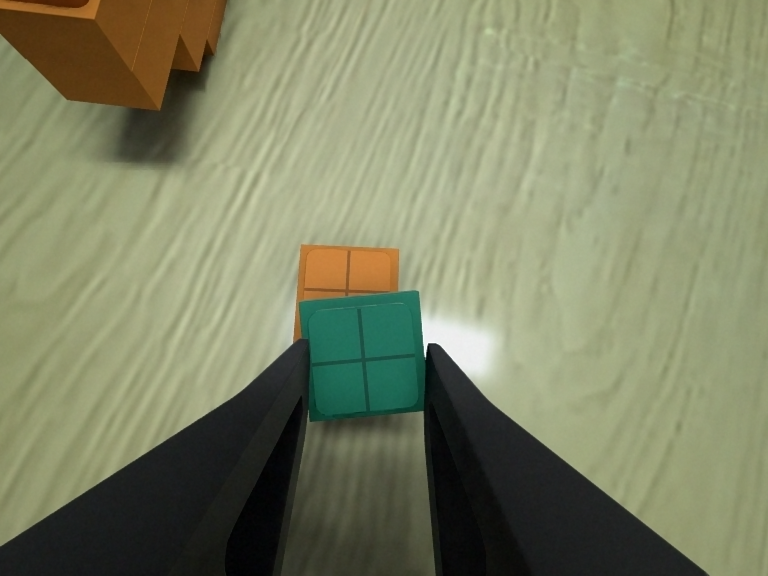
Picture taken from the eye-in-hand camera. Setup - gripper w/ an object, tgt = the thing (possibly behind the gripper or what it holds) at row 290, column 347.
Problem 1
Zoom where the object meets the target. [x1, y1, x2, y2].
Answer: [210, 170, 570, 530]
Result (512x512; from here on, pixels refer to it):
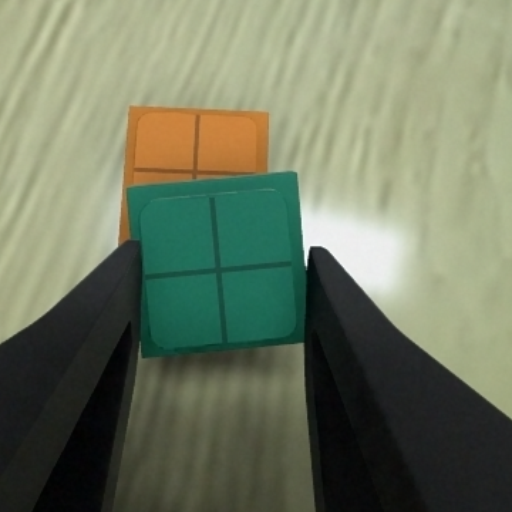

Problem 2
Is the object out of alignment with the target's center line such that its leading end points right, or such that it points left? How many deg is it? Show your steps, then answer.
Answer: Leading end at (220, 257)
10 mm back along its center line: (219, 266)
If it were straight, that would be at (220, 251)
The difference has a component of 1.1 px left
At about 5.48 px/mm, that's 1.1 / 5.48 = 0.2 mm
Its rear end leans asin(0.2 / 10) = 1° that way, so its leading end points right
Answer: right, 1 degree

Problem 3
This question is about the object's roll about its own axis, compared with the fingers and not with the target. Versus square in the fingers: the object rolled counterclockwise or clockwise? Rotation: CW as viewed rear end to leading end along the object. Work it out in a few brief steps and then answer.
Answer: Across its leading end, its midline runs from (140, 264) to (299, 250)
Square in the fingers, that would run from (140, 254) to (299, 260)
So it's rolled about 7° counterclockwise
Answer: counterclockwise

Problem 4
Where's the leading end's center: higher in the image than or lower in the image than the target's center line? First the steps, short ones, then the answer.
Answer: Leading end at (220, 257), target at (194, 172)
Gap along the axis ≈ 5.3 mm
Pushed straight on, it lands at (220, 260)
Its miss has a component of 87.9 px down in the image
Scale that way ≈ 4.72 px/mm
Offset = 87.9 / 4.72 = 18.6 mm
Answer: lower

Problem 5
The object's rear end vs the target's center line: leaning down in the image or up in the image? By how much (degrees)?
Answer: down, 15 degrees

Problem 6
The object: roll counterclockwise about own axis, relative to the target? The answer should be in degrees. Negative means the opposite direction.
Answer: 7

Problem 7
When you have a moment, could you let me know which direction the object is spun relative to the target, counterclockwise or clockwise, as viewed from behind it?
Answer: Counterclockwise
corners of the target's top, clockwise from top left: (136, 109), (259, 114), (256, 237), (126, 232)
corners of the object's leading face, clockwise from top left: (133, 185), (292, 170), (306, 328), (148, 344)
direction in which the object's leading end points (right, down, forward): [-0.02, -0.02, 1.00]
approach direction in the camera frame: [-0.04, 0.24, 0.97]
